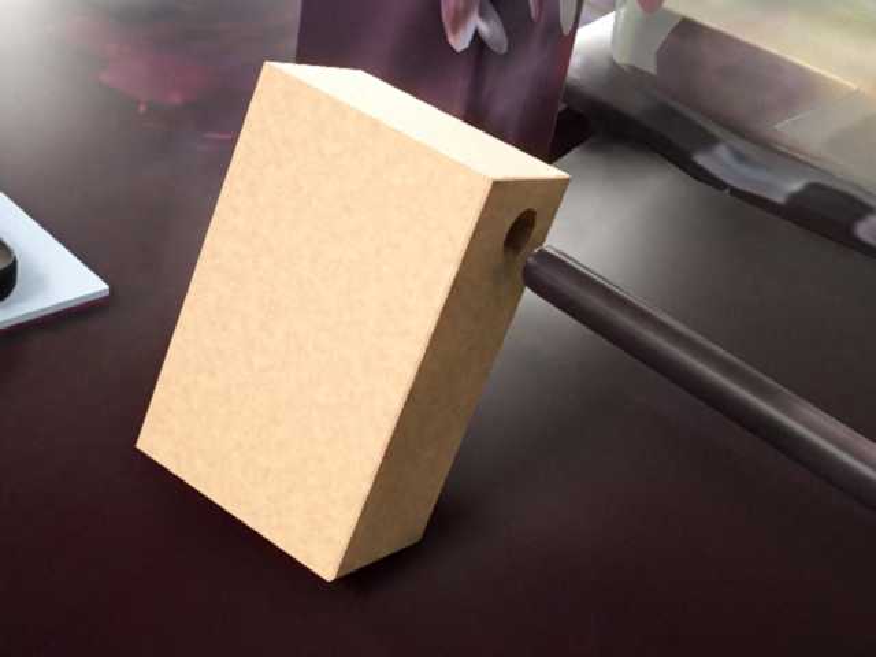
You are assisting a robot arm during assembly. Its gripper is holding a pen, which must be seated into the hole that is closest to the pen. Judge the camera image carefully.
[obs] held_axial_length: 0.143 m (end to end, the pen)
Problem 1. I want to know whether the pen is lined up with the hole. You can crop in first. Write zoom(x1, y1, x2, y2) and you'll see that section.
zoom(410, 120, 660, 370)
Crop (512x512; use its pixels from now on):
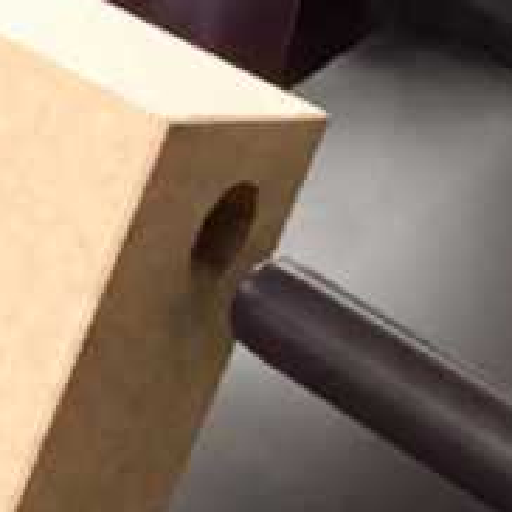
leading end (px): (255, 294)
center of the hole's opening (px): (223, 233)
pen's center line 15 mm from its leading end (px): (396, 383)
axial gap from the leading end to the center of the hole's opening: 5.4 mm
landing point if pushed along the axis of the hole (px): (203, 266)

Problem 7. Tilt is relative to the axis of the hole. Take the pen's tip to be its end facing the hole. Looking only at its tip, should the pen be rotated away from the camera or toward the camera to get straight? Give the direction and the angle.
Toward the camera, 5°

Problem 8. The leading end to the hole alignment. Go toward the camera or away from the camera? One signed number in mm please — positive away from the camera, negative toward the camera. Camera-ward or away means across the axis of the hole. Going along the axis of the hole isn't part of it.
+0.6

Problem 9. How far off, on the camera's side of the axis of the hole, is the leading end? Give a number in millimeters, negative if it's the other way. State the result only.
+0.6

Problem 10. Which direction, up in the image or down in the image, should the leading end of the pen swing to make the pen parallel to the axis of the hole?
down

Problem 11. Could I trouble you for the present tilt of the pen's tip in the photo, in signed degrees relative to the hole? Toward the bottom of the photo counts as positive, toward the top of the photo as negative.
-3°
